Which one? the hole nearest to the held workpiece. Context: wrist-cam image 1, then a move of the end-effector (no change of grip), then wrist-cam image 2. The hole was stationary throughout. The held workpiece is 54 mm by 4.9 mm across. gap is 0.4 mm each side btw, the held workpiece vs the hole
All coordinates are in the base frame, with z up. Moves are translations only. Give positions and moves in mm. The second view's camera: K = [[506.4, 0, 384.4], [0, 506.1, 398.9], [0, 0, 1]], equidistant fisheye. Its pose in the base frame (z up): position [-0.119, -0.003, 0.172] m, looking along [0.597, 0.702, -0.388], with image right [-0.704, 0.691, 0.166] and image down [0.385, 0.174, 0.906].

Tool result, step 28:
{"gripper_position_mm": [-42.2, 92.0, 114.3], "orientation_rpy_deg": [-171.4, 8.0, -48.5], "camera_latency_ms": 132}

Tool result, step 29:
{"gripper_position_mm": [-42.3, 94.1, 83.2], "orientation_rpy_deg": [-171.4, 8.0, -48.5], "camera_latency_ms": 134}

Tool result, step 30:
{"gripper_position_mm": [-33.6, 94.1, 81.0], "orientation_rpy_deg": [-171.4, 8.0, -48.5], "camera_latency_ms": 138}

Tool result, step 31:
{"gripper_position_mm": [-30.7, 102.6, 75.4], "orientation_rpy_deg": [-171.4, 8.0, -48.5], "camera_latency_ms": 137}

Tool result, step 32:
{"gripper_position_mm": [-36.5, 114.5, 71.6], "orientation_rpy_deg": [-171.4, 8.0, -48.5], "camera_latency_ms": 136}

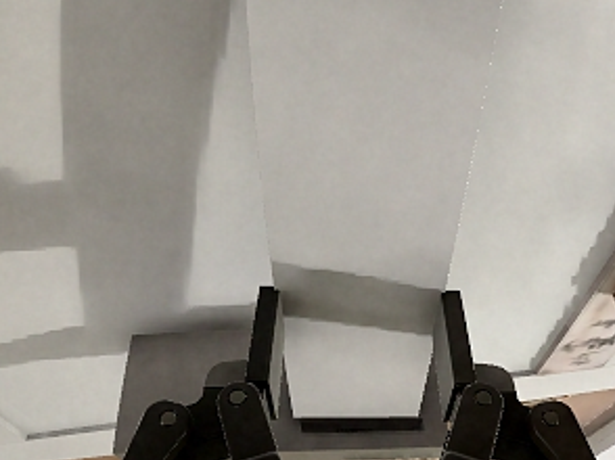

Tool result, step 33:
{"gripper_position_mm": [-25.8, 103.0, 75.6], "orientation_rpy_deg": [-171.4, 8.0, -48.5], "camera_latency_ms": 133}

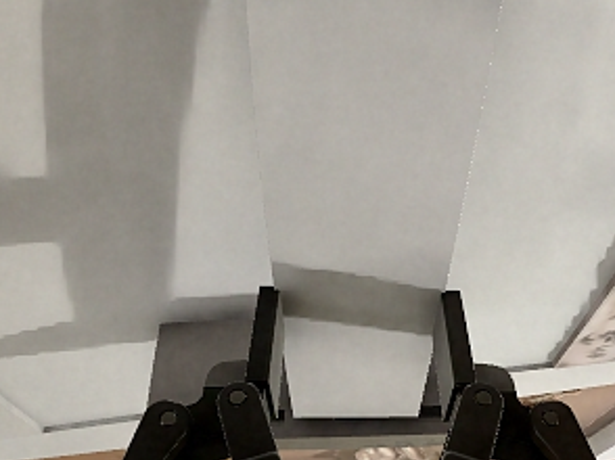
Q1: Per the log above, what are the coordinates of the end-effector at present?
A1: [-25.8, 103.0, 75.6]
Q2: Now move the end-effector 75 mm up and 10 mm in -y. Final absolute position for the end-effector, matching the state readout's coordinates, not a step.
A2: [-25.8, 93.0, 150.6]
